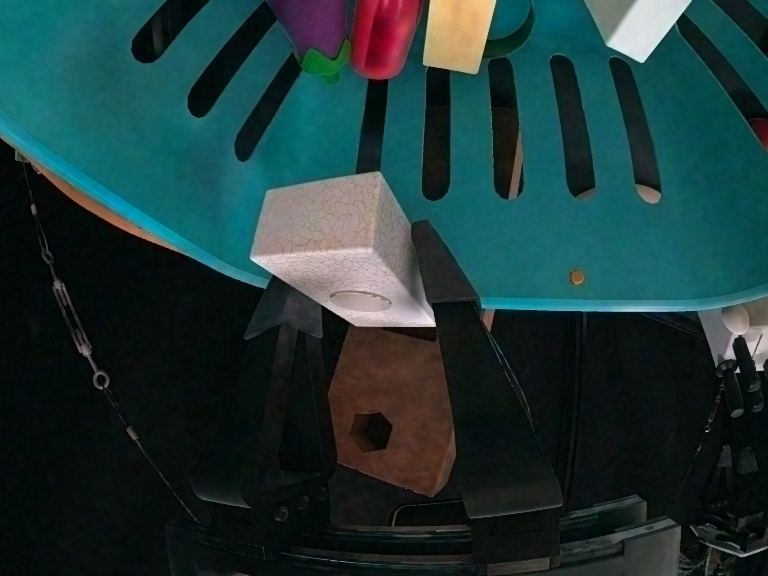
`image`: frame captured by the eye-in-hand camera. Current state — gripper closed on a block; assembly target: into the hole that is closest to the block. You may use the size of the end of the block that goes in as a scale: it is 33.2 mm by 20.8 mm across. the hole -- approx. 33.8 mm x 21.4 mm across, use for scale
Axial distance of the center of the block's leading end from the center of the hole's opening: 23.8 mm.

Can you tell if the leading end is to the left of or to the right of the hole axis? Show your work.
Leading end at (397, 301), hole at (406, 311)
Gap along the axis ≈ 23.8 mm
Pushed straight in, it lands at (413, 317)
Its miss has a component of 6.7 px to the right
Scale that way ≈ 2.14 px/mm
Offset = 6.7 / 2.14 = 3.1 mm
Answer: right
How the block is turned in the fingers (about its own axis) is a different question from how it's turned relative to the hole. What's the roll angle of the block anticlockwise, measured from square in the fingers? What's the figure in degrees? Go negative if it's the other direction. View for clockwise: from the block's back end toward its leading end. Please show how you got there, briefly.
Across its leading end, its midline runs from (395, 327) to (399, 276)
Square in the fingers, that would run from (399, 327) to (395, 277)
So it's rolled about 9° clockwise
Answer: -9
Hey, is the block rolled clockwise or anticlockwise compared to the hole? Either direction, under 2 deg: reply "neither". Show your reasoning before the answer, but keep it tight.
Across its leading end, its midline runs from (395, 327) to (399, 276)
Matched to the hole, that would run from (389, 326) to (404, 277)
So it's rolled about 12° anticlockwise
Answer: anticlockwise
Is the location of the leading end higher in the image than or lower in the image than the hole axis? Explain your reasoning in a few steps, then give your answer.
Leading end at (397, 301), hole at (406, 311)
Gap along the axis ≈ 23.8 mm
Pushed straight in, it lands at (413, 317)
Its miss has a component of 6.4 px toward the bottom of the picture
Scale that way ≈ 2.12 px/mm
Offset = 6.4 / 2.12 = 3.0 mm
Answer: lower
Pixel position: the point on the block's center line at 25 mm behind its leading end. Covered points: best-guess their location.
(374, 279)
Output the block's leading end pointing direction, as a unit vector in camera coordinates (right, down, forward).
[0.33, 0.33, 0.88]
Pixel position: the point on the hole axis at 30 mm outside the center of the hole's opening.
(384, 290)
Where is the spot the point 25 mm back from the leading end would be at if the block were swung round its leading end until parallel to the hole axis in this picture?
(374, 279)
